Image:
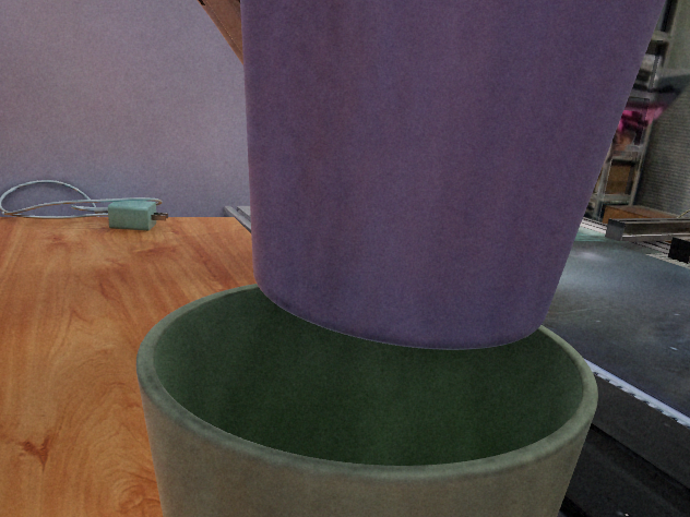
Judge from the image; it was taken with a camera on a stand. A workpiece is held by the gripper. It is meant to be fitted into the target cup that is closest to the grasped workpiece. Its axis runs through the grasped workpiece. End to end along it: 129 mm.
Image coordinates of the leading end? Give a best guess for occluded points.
[400, 292]

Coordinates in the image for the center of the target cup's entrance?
[375, 343]

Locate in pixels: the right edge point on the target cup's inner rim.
[577, 362]

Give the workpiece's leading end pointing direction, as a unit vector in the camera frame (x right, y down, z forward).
[-0.16, 0.93, 0.34]

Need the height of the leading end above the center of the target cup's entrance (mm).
8.0 mm

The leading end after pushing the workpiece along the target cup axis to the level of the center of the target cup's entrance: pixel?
[396, 327]

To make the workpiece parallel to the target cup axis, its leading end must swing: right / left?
right

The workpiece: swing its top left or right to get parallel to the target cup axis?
left

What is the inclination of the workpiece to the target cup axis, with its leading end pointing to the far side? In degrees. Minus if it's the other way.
1

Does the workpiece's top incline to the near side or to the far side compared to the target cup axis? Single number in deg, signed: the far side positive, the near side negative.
-1

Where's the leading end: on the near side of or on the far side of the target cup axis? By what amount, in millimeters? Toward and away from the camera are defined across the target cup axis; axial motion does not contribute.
far side, 10.0 mm

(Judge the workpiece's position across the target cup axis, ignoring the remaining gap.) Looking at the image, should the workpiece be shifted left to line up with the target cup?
Yes

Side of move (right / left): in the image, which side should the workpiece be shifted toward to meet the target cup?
Left

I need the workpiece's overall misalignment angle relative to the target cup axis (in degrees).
3°
